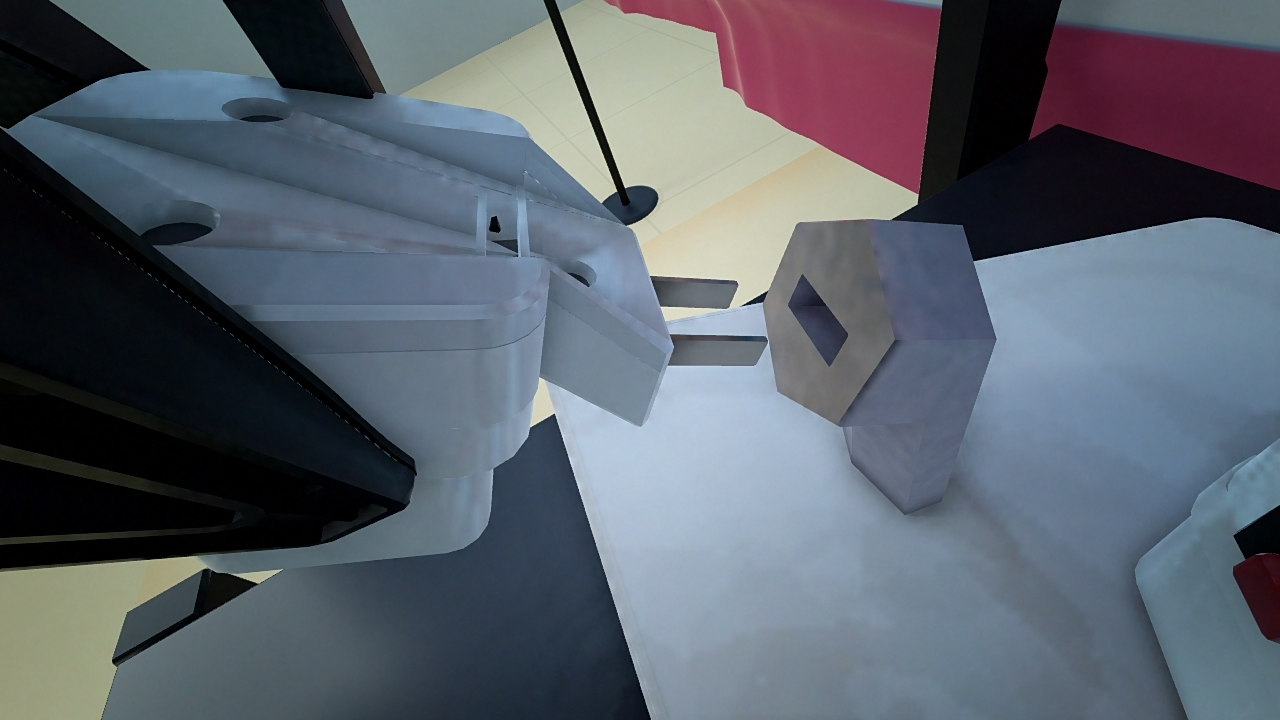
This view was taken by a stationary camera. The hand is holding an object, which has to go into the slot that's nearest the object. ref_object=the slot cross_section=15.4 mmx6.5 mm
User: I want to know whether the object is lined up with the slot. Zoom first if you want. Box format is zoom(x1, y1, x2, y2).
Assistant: zoom(310, 50, 920, 660)
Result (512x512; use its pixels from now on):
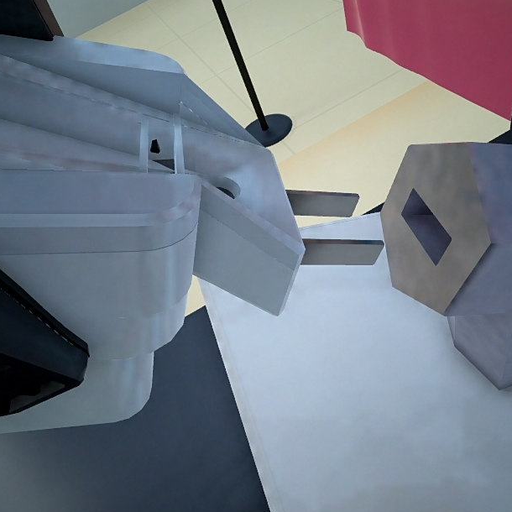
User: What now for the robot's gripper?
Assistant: Roll the object 3° anticlockwise, as seen from its rear end. Then slide it straight in.
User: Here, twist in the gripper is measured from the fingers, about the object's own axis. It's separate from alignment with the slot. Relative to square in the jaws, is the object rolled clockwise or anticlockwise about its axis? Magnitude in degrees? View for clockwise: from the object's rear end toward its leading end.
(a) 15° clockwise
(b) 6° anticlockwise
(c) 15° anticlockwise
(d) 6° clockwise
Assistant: b
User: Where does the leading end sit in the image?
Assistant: (366, 227)
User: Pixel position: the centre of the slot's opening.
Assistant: (424, 225)
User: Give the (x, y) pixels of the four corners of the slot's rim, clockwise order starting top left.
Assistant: (413, 187), (452, 239), (436, 266), (400, 214)
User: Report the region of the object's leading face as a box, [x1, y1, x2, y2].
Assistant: [349, 192, 385, 265]
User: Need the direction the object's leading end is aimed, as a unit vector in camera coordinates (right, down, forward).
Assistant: [0.96, 0.00, 0.29]
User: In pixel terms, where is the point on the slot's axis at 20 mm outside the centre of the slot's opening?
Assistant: (324, 224)
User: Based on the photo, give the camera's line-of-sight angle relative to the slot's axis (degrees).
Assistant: 55
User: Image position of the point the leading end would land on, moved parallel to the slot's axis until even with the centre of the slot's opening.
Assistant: (423, 228)
